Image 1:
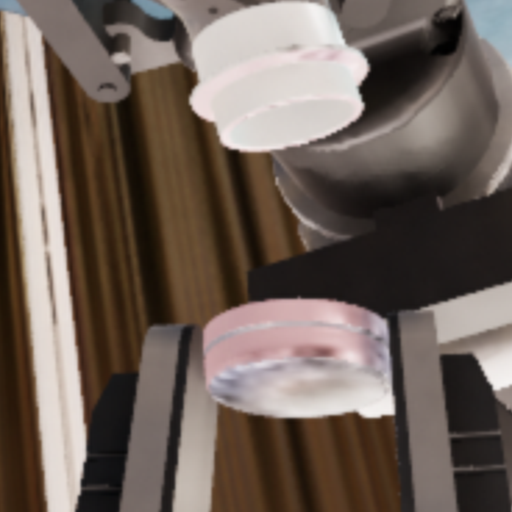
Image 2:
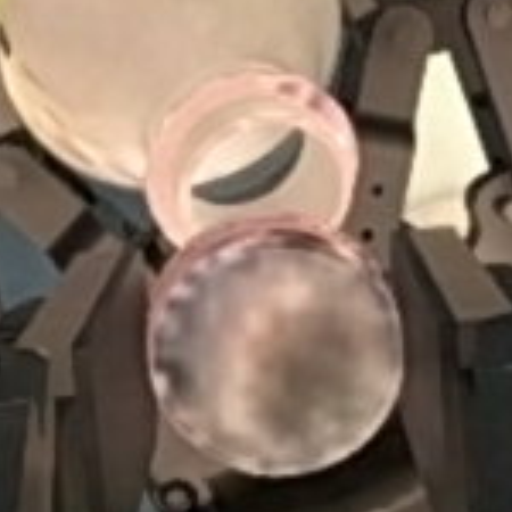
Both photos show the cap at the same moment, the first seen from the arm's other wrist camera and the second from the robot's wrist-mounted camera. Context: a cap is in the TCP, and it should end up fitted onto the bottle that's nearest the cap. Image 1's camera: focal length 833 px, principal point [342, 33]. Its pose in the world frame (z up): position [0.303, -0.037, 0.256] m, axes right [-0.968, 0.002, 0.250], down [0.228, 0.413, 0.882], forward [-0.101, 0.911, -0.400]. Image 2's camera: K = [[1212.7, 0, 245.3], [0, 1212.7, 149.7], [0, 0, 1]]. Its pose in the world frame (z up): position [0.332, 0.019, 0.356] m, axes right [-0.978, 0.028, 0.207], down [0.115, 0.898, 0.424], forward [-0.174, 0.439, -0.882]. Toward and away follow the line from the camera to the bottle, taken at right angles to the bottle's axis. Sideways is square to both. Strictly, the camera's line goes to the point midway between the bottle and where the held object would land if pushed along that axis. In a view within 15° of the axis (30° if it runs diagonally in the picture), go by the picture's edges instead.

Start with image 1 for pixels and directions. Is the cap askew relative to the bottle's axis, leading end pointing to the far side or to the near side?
far side
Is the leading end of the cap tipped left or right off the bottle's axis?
right
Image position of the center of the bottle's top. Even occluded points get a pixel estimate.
[293, 125]
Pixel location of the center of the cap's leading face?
[297, 335]
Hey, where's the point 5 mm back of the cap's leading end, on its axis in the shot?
[297, 368]
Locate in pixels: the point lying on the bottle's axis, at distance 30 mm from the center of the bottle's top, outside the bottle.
[336, 303]
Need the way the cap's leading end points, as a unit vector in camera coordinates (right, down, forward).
[-0.03, -0.76, 0.65]
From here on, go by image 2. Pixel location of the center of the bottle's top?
[266, 196]
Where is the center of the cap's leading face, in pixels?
[271, 331]
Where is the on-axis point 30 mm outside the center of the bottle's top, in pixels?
[324, 313]
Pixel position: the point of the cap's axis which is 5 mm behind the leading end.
[271, 346]
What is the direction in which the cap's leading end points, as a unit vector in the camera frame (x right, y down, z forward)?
[0.02, -0.17, 0.98]
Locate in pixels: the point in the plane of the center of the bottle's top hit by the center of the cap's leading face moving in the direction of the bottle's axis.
[217, 197]
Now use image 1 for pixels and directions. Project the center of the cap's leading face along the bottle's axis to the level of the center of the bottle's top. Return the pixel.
[252, 133]
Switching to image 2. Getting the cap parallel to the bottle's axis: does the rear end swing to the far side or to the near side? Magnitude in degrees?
far side, 20°
